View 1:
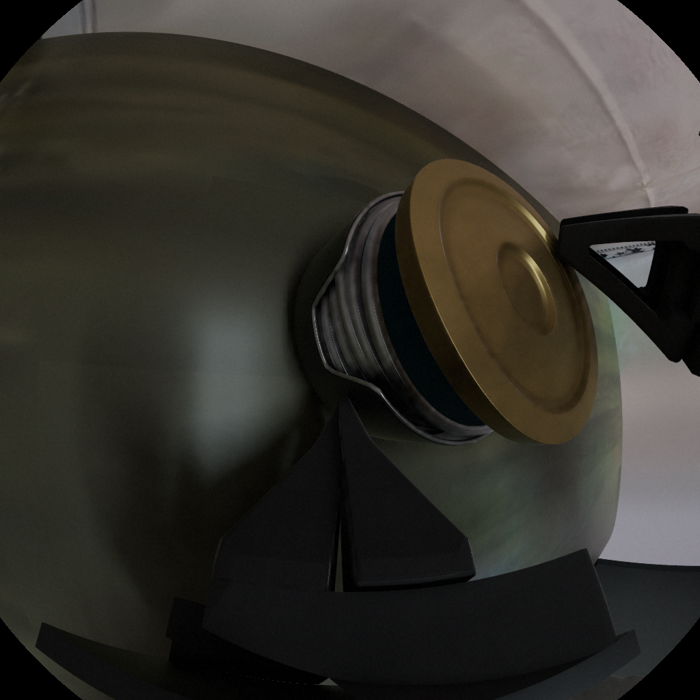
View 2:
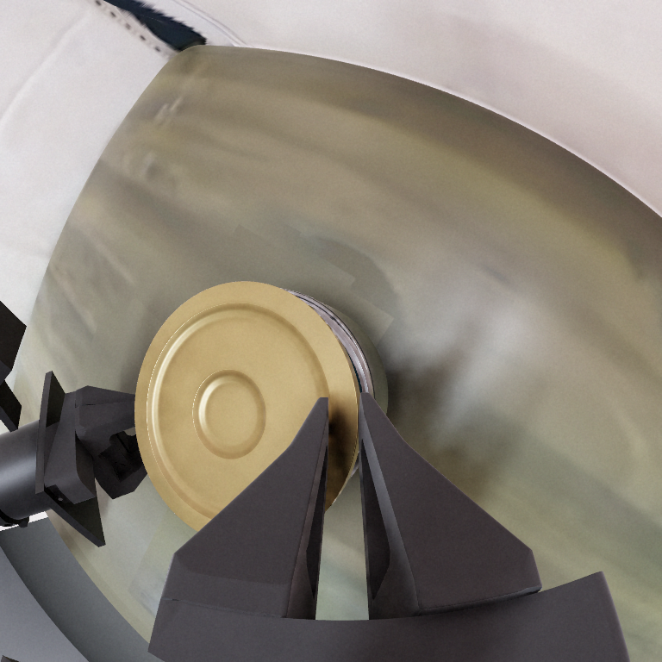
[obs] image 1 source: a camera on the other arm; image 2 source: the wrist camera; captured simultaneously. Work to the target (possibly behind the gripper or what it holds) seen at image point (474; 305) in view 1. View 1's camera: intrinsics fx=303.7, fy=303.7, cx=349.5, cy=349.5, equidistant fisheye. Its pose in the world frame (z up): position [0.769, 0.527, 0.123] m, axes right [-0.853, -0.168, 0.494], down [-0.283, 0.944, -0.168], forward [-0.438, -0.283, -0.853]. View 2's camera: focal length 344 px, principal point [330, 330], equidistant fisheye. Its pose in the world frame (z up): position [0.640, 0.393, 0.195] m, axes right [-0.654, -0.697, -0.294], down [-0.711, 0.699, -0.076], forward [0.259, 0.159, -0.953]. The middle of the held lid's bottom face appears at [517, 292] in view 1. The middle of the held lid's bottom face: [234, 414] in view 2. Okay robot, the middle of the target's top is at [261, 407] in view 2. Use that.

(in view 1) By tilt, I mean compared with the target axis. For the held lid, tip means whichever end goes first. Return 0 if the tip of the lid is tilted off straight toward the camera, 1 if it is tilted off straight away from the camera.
1
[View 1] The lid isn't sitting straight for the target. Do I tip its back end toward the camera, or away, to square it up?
Away
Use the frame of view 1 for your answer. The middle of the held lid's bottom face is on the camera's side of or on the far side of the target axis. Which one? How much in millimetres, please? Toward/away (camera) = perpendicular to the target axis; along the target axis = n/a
camera's side, 1.1 mm
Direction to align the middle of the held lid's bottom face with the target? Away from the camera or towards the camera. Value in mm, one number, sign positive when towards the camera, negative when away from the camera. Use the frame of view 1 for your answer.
-1.1
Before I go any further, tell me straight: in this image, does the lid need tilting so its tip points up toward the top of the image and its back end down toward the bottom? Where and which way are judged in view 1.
Yes
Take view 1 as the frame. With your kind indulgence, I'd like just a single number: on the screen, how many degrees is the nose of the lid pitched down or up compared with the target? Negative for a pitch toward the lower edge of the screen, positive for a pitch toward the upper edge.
-7°
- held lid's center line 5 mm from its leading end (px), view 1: [527, 287]
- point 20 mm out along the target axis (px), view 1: [513, 291]
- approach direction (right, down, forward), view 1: [-0.49, 0.17, 0.85]
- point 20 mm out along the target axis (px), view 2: [239, 412]
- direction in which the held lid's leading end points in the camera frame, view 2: [0.31, 0.21, 0.93]
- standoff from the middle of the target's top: 21.8 mm
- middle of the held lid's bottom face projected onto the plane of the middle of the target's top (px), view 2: [259, 407]
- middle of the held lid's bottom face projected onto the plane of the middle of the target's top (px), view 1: [473, 307]
